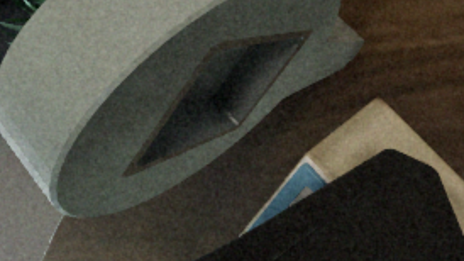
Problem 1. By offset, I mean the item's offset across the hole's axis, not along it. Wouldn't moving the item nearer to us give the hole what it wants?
Yes

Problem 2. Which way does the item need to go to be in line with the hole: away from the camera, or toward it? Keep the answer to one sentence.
It needs to go toward the camera.

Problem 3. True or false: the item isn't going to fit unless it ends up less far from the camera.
True

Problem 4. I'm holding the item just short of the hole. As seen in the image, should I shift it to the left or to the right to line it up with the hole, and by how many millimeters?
To the left, 2.2 mm

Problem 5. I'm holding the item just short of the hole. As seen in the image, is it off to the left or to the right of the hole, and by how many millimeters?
To the right, 2.2 mm

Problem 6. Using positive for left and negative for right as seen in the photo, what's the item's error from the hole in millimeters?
-2.2 mm
